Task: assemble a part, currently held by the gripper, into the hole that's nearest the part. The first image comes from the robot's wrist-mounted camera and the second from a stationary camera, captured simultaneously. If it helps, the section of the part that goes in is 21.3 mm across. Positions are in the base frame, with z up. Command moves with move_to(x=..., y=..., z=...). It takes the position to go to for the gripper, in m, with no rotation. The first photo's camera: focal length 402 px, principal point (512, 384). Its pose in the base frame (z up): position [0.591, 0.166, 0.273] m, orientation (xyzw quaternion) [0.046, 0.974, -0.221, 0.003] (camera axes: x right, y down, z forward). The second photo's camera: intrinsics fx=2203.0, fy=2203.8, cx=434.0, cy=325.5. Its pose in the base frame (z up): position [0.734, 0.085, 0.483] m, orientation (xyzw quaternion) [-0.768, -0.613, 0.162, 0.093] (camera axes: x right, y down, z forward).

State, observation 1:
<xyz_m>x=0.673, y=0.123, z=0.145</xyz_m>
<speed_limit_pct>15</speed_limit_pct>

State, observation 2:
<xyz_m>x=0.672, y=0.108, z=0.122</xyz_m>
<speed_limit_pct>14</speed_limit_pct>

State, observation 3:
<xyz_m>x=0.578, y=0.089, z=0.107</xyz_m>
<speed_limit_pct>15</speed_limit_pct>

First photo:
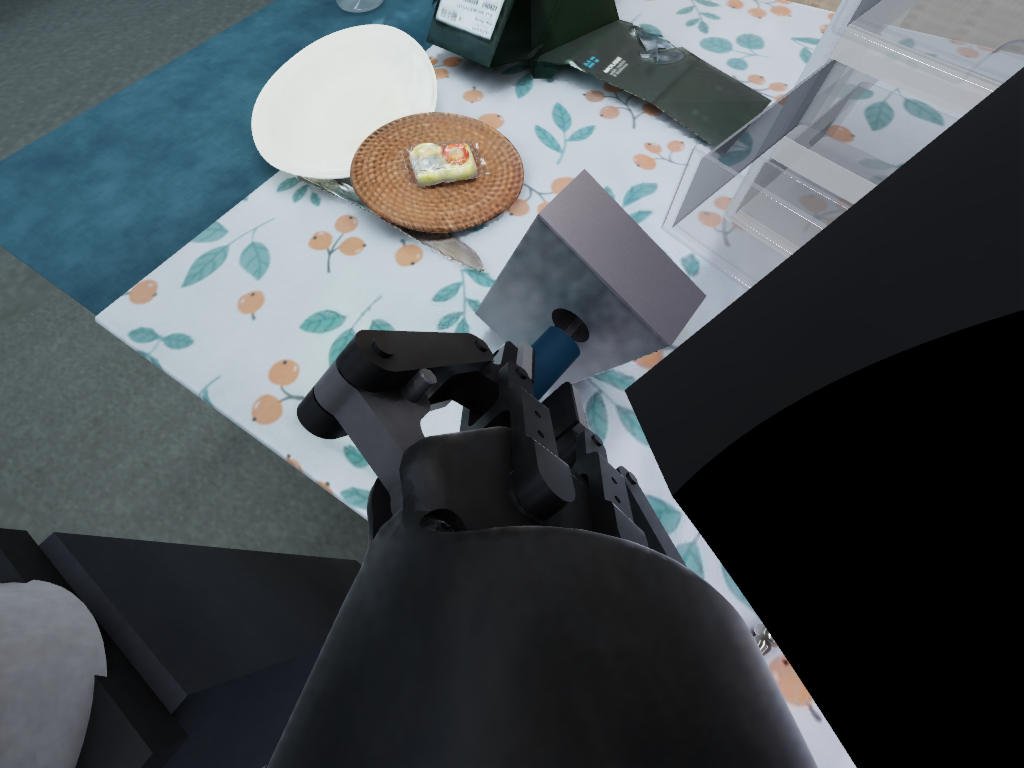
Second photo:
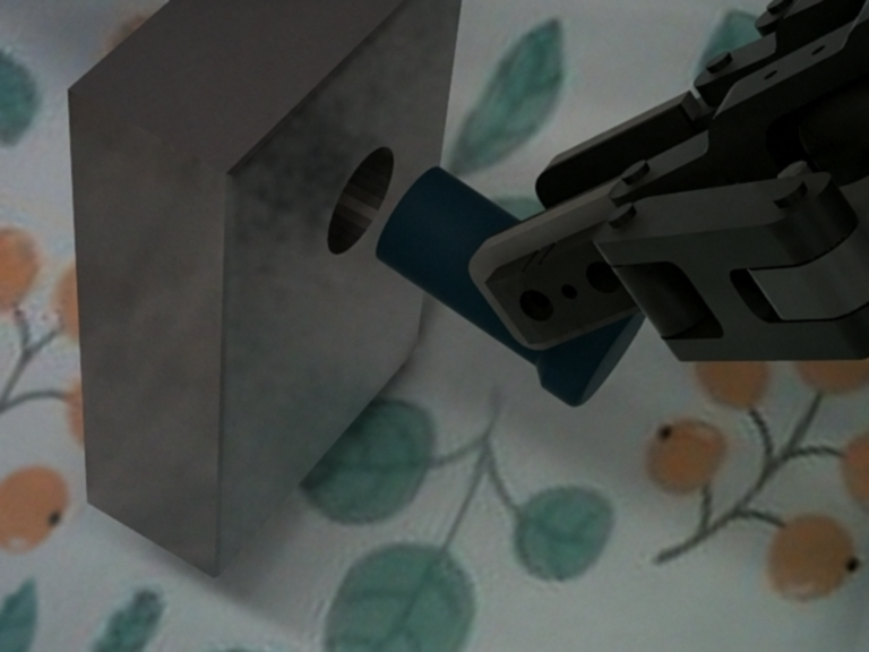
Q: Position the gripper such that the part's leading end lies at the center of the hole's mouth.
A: move_to(x=0.574, y=0.081, z=0.108)

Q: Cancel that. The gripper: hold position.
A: move_to(x=0.578, y=0.089, z=0.107)

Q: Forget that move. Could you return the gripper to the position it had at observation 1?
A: move_to(x=0.673, y=0.123, z=0.145)
